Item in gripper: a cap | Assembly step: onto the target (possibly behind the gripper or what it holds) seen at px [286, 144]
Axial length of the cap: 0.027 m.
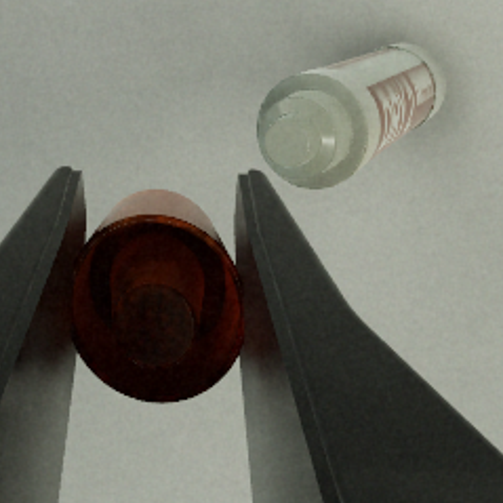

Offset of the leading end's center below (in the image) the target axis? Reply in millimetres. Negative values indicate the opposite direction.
+9.5

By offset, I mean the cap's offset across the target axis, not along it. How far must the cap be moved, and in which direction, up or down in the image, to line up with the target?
9.5 mm up

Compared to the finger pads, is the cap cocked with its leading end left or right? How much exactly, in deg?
right, 3.3 deg

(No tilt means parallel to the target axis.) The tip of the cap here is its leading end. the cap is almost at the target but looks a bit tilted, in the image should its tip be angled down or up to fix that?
its tip should be angled down.

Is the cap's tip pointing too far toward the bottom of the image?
No

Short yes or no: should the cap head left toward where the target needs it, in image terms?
No

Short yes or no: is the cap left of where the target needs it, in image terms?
Yes

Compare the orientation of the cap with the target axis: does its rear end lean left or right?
right
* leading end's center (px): [159, 251]
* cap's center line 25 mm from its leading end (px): [141, 326]

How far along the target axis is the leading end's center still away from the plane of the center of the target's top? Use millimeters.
Hard to tell from nearly end-on: probably 22 to 40 mm. A side view would settle it.
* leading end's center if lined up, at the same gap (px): [237, 172]
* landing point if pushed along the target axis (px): [219, 211]
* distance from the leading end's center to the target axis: 13.6 mm
